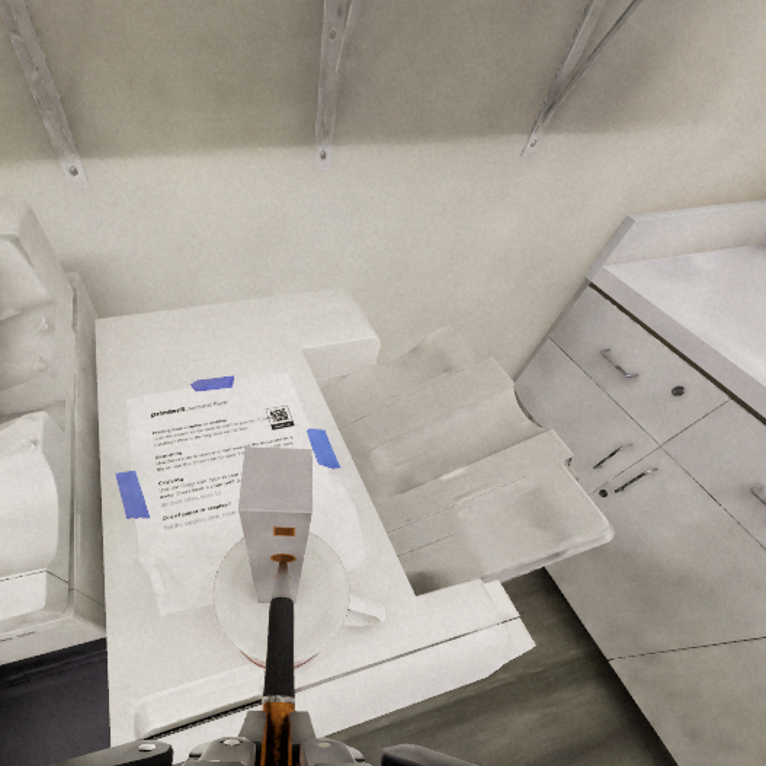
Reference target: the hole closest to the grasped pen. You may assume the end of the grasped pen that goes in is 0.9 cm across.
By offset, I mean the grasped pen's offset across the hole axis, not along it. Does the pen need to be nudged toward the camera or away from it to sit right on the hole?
Toward it

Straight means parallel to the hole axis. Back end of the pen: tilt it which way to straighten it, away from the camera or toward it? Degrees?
Away from the camera, 7°
